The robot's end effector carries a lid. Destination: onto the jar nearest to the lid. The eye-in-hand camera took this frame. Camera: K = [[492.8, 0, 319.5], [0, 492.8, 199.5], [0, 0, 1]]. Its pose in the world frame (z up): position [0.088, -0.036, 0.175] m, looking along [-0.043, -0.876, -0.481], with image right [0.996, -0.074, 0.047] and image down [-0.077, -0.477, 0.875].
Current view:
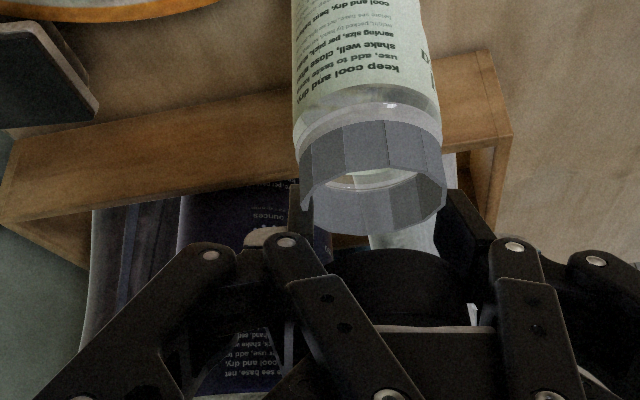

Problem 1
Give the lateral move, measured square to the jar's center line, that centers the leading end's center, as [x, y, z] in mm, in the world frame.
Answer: [-0.6, 20.3, 0.0]
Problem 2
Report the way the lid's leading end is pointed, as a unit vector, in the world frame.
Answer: [0.01, -0.20, -0.98]
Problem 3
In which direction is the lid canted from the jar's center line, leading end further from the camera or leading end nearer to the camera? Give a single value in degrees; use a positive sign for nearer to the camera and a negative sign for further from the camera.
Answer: -11.8
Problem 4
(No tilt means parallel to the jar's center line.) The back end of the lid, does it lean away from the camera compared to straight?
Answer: No
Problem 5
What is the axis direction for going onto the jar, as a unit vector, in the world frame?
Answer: [0.00, 0.00, -1.00]
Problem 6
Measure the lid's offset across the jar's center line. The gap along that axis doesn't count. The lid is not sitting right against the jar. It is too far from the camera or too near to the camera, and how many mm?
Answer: Too far from the camera, by 20.3 mm.
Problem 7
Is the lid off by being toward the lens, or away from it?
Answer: Away from the lens, 20.3 mm.
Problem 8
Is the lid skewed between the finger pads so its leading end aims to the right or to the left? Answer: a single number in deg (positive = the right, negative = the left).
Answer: 0.0
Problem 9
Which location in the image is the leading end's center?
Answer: [381, 293]
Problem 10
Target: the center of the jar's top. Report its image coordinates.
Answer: [374, 204]
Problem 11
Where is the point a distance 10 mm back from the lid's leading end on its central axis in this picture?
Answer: [384, 322]
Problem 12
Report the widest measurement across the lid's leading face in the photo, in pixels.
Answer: 159
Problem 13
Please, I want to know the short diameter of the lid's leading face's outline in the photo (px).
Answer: 80
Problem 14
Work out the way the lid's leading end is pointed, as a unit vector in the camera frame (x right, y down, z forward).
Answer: [-0.02, -0.76, 0.65]
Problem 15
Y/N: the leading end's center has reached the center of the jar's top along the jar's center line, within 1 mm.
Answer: no
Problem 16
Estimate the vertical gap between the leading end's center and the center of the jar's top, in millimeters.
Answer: 20.2
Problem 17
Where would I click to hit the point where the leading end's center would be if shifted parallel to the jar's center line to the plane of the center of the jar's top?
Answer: [374, 233]
